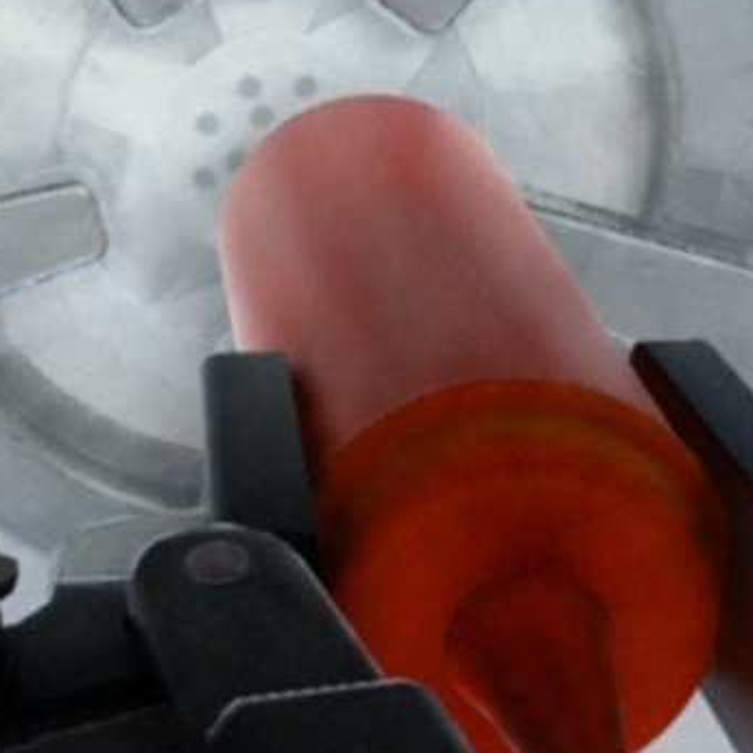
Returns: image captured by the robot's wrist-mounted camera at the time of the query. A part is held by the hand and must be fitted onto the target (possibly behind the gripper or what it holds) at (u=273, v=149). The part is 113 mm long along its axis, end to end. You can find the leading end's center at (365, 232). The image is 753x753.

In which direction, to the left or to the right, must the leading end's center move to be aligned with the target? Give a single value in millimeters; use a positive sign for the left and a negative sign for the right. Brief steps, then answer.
Leading end at (365, 232), target at (273, 149)
Gap along the axis ≈ 18.5 mm
Pushed straight on, it lands at (347, 201)
Its miss has a component of 75.1 px to the right
Scale that way ≈ 7.67 px/mm
Offset = 75.1 / 7.67 = 9.8 mm
Answer: 9.8
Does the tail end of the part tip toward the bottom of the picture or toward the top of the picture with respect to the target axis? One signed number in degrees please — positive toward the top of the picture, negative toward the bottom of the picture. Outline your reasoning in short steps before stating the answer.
Leading end at (365, 232)
50 mm back along its center line: (431, 402)
If it were straight, that would be at (431, 346)
The difference has a component of 56.7 px toward the bottom of the picture
At about 10.12 px/mm, that's 56.7 / 10.12 = 5.6 mm
Its tail end leans asin(5.6 / 50) = 6° that way, so its leading end points toward the top of the picture
Answer: -6
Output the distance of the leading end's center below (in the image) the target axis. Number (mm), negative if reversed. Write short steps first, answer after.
Leading end at (365, 232), target at (273, 149)
Gap along the axis ≈ 18.5 mm
Pushed straight on, it lands at (347, 201)
Its miss has a component of 51.4 px toward the bottom of the picture
Scale that way ≈ 7.49 px/mm
Offset = 51.4 / 7.49 = 6.9 mm
Answer: 6.9
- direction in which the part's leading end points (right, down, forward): [0.05, -0.28, 0.96]
